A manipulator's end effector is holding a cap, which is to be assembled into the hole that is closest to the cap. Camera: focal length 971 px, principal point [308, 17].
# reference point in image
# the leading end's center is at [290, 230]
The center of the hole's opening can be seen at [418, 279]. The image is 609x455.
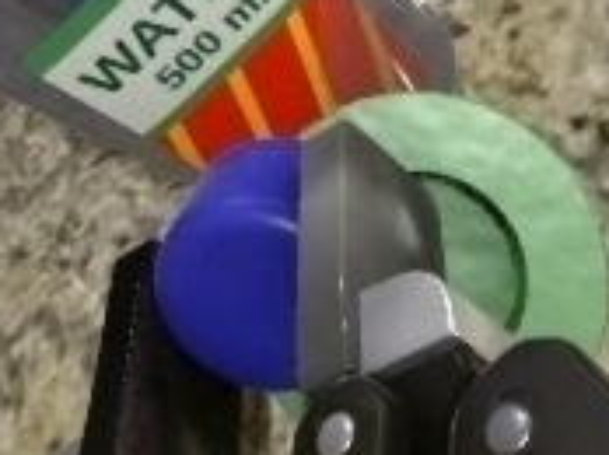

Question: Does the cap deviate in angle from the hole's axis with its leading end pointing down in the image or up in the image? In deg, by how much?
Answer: up, 26°

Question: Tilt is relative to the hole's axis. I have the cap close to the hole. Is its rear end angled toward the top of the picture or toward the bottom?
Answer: Bottom

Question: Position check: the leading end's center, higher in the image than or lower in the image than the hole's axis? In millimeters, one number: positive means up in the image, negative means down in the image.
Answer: 8.4

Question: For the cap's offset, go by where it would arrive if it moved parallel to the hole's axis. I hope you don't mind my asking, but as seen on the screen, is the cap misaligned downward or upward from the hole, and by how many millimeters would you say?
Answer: Upward, 8.4 mm
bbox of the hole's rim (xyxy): [312, 171, 527, 389]
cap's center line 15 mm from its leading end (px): [263, 293]
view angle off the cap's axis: 36°
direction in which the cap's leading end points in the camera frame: [0.23, -0.36, 0.91]

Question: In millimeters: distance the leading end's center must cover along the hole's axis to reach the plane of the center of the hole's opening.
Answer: Can't tell exactly when looking along the axis: probably 0 to 14 mm. A look from the side would help.
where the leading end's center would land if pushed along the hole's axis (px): [297, 222]
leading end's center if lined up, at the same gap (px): [419, 290]
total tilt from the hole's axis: 28°
